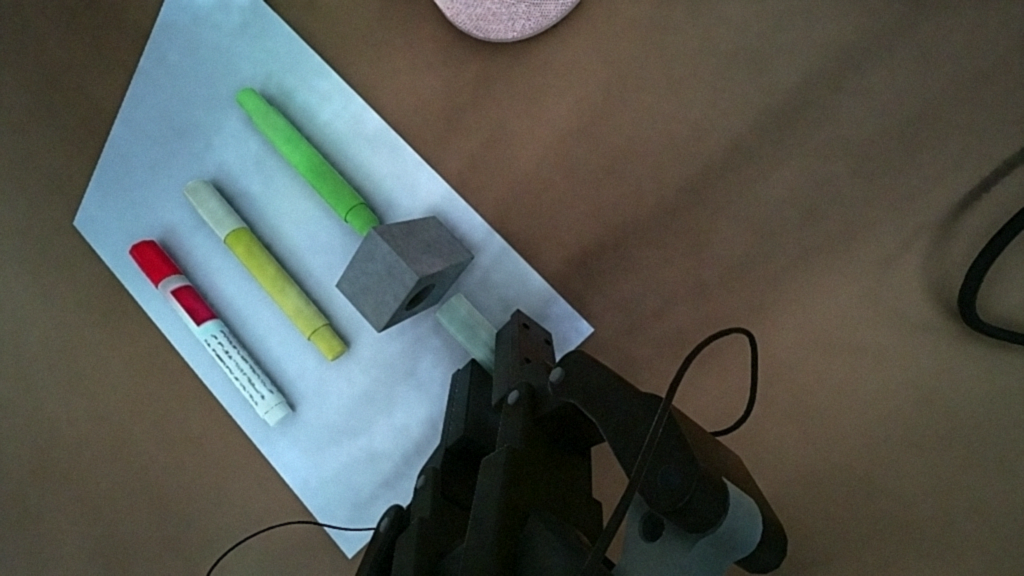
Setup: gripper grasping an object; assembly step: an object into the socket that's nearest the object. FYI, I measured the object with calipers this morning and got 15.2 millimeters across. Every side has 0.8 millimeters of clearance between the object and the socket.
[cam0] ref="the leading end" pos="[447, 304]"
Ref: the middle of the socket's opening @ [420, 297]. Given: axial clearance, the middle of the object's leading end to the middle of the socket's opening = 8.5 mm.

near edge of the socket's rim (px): [416, 293]
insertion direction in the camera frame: [-0.70, -0.71, 0.12]
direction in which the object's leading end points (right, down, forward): [-0.70, -0.71, 0.09]
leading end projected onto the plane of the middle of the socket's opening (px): [434, 291]
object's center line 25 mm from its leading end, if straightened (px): [486, 345]

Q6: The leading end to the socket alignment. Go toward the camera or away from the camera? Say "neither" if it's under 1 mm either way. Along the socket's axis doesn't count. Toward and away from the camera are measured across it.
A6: toward
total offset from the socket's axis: 11.4 mm
